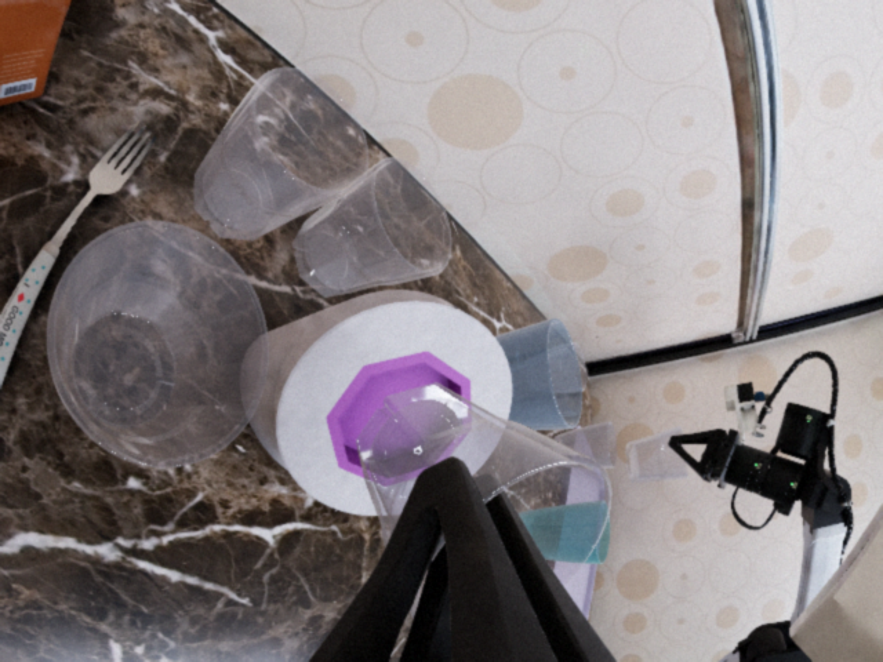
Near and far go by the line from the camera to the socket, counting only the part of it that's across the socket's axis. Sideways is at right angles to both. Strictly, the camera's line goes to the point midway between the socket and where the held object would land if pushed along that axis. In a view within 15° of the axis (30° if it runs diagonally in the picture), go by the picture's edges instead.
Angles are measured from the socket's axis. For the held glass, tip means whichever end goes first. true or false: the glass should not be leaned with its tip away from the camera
true

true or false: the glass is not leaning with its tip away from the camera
false

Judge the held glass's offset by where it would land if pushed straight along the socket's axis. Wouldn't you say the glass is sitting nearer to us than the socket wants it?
No

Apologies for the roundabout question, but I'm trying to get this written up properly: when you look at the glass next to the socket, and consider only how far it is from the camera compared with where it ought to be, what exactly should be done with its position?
Move it closer to the camera

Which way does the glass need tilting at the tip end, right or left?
Right

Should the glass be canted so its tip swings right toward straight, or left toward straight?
Right
